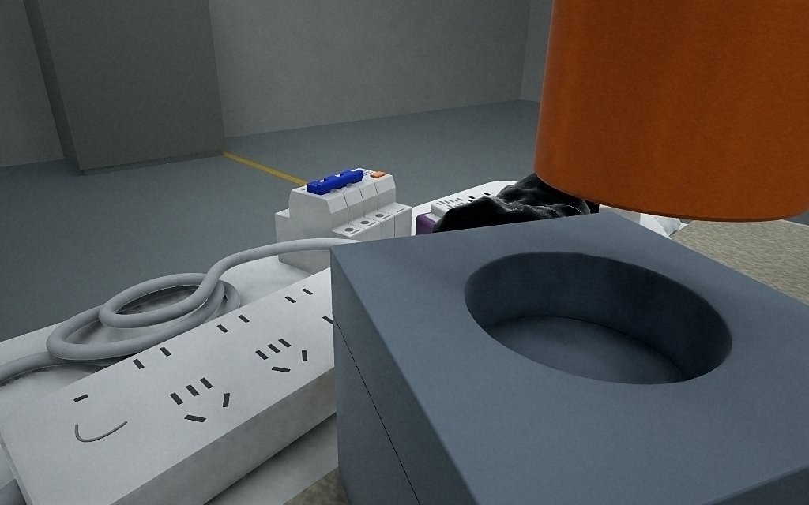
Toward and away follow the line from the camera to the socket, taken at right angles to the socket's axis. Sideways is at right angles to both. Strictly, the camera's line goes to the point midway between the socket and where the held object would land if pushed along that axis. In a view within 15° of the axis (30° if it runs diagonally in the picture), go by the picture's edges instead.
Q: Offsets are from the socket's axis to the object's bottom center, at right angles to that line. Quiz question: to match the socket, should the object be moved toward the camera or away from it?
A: Toward it

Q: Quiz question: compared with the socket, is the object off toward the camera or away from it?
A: Away from it

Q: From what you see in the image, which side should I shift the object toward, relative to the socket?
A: The left

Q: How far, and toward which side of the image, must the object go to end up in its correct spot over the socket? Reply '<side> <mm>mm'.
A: left 8mm

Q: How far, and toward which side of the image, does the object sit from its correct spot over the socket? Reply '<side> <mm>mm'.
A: right 8mm
